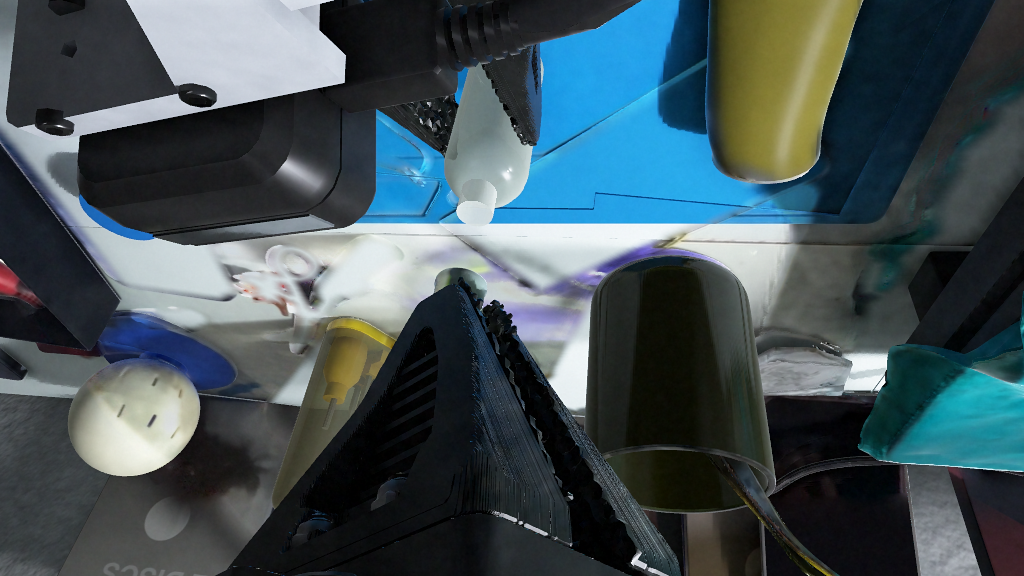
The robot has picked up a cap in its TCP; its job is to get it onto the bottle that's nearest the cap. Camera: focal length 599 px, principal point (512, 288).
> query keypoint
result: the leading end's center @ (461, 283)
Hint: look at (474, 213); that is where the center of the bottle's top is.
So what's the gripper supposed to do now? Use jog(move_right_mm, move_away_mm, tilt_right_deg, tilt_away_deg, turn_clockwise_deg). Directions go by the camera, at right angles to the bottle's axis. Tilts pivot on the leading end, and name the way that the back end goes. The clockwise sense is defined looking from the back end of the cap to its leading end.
jog(-0.5, -5.4, 0, 0, 0)
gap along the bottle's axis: 21.9 mm
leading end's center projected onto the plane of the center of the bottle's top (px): (473, 226)
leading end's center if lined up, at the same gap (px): (462, 272)
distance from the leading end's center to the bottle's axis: 5.4 mm
